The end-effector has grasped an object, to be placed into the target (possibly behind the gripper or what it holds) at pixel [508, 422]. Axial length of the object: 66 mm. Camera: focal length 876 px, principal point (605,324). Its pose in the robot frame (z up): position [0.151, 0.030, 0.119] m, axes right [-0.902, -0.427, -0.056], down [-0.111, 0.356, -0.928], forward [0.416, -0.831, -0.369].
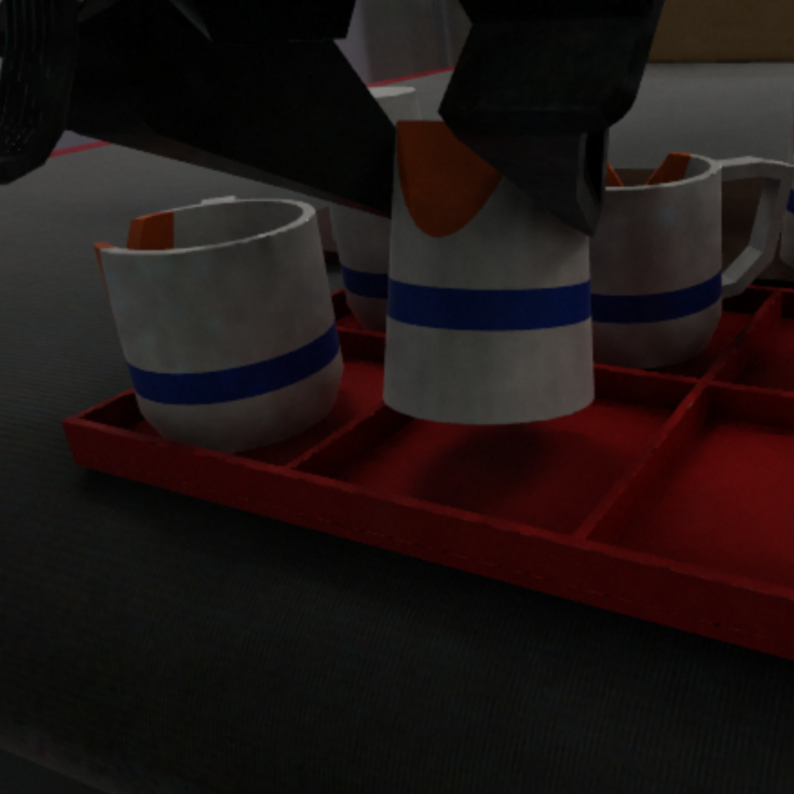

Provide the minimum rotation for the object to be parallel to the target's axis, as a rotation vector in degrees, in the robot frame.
[-12, -1, 0]
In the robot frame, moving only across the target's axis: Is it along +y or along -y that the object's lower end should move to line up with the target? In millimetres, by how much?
3.1 mm -y
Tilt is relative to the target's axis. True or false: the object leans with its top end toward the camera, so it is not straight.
False
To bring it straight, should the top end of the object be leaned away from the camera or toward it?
Lean it 10.6 degrees toward the camera.
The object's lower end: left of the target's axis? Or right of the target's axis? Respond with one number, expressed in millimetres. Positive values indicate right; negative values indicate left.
-3.7
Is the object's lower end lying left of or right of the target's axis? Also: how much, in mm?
3.7 mm left
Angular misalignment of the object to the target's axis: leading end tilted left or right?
Left
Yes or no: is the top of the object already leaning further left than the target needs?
no
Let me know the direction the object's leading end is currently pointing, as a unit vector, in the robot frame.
[-0.01, 0.21, -0.98]
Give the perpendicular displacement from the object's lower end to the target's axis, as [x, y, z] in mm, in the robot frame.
[-2.3, -3.1, 0.0]
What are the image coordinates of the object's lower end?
(490,395)
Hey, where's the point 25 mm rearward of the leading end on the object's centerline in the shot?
(490,296)
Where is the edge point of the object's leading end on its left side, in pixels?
(383,396)
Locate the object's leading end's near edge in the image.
(495,425)
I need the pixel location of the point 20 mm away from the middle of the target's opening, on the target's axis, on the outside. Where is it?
(500,351)
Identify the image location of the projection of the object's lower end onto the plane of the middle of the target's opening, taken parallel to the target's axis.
(494,427)
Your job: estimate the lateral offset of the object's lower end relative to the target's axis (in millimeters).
3.9
